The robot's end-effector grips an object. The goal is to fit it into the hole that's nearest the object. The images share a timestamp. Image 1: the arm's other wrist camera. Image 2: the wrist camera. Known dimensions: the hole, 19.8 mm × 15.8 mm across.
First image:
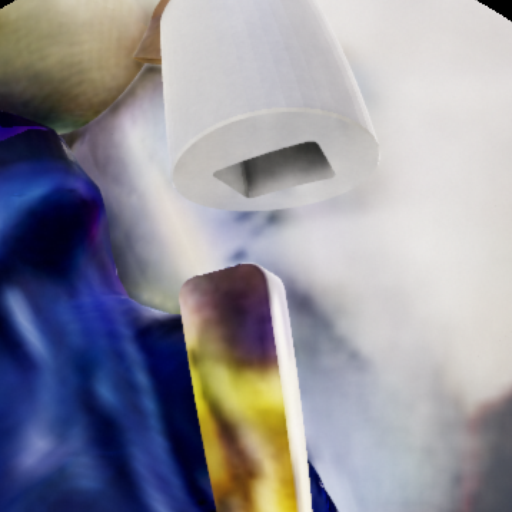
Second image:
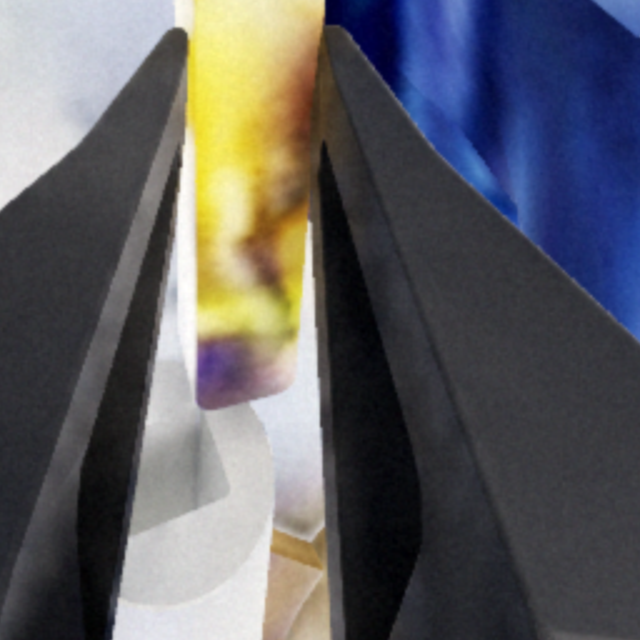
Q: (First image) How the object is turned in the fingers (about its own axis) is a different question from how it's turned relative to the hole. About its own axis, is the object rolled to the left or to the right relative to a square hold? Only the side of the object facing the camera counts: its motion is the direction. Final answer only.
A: left
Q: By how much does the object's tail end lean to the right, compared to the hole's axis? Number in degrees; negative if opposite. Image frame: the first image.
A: 1.2
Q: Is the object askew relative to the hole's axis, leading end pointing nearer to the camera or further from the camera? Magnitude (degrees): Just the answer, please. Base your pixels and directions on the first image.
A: 1.2° further
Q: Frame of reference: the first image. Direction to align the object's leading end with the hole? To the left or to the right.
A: right
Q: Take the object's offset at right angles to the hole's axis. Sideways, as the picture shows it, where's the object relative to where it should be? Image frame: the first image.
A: Too far left
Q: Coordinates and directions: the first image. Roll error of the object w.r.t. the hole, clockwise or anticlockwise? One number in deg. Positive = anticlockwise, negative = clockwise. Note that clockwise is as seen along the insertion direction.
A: -6.9
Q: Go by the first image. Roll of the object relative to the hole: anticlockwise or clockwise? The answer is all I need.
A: clockwise
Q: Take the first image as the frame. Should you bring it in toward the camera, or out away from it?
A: In toward the camera
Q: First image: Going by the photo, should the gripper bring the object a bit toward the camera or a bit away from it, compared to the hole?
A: A bit toward the camera, 6.6 mm.
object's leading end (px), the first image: (230, 274)
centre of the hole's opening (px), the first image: (277, 172)
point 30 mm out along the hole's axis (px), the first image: (301, 323)
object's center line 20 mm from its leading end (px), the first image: (245, 372)
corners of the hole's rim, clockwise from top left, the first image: (209, 173), (315, 139), (337, 177), (248, 199)
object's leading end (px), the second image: (235, 365)
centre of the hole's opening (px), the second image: (164, 468)
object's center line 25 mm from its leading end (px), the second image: (238, 265)
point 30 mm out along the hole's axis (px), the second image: (165, 352)
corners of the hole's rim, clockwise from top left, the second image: (98, 443), (201, 404), (233, 494), (120, 541)
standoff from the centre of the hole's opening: 18.0 mm
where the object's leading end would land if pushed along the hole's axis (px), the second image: (231, 432)
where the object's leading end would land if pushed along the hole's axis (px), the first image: (219, 195)
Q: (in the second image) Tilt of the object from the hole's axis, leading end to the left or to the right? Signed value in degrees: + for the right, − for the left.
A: 1.2
